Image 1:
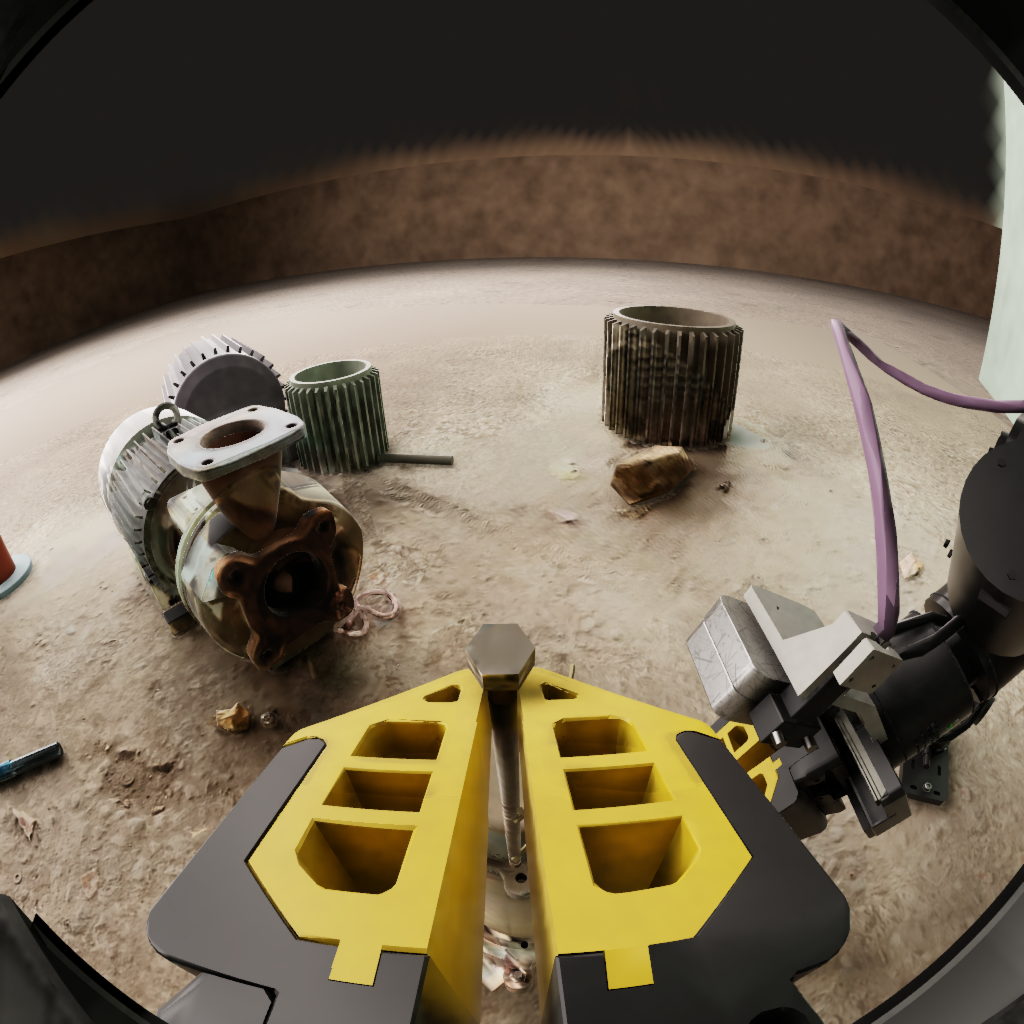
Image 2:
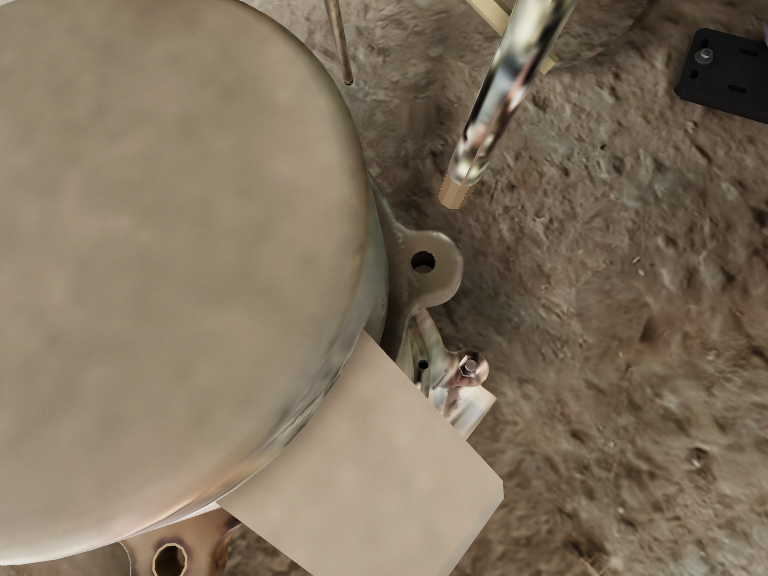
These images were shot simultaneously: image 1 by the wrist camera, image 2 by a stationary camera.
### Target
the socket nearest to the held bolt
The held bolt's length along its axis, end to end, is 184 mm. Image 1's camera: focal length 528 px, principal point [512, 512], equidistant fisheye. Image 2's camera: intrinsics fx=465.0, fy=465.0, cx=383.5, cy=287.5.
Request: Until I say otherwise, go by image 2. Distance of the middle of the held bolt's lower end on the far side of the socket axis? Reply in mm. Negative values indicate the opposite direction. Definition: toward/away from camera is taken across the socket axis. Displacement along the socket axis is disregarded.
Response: -1.0
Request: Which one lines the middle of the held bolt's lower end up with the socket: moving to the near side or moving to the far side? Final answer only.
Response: far side
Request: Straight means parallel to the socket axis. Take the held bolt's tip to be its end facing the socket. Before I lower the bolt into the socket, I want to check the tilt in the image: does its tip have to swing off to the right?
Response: Yes
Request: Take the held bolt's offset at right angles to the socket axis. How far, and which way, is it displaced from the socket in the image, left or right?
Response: 4.8 mm right
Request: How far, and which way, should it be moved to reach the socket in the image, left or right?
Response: 4.8 mm left
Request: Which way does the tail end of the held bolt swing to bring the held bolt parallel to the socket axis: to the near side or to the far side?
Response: near side
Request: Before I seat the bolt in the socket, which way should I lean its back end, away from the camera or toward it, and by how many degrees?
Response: Toward the camera, by 3.1 degrees.
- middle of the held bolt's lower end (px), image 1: [515, 863]
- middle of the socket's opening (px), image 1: [521, 878]
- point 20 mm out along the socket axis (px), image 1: [520, 865]
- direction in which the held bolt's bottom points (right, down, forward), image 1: [0.02, 0.75, 0.67]
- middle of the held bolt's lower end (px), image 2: [452, 197]
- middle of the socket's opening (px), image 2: [423, 262]
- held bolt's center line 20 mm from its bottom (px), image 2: [490, 117]
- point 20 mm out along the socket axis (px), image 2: [423, 227]
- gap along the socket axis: 34.9 mm
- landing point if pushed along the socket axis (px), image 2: [442, 267]
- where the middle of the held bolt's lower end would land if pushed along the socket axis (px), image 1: [517, 885]
